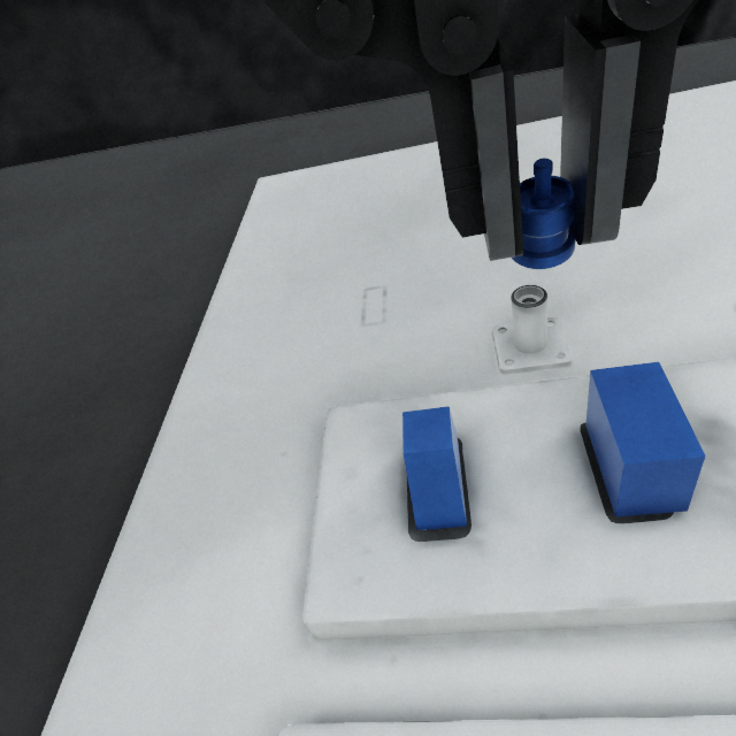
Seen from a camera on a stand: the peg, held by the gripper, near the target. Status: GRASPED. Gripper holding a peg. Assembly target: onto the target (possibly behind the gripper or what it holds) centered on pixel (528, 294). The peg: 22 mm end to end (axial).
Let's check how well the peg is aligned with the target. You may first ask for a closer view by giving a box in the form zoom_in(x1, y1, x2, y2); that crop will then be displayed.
zoom_in(430, 100, 680, 350)
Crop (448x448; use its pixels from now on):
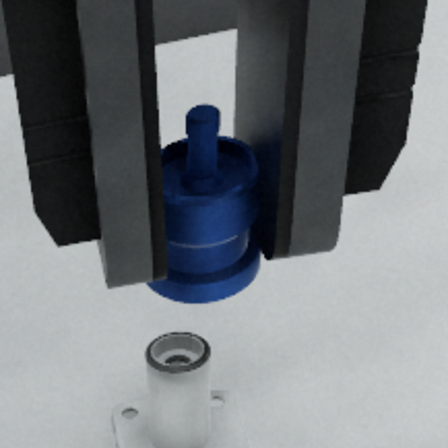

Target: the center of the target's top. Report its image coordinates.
(177, 349)

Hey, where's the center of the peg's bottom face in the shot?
(199, 267)

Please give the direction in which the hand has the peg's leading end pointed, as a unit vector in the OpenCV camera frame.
[0.22, 0.61, 0.76]

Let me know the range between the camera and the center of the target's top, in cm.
13.9 cm

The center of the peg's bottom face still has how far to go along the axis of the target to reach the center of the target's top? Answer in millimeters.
11.0 mm

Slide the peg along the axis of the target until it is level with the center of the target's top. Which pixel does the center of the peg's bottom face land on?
(200, 337)

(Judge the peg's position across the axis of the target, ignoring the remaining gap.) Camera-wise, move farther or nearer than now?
Nearer

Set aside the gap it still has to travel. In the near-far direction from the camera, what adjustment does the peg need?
Move it nearer the camera.

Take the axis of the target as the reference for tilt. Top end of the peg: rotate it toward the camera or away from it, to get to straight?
Away

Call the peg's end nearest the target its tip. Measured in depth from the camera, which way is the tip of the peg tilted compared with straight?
Away from the camera

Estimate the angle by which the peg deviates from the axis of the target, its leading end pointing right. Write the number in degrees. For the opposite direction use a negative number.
-1
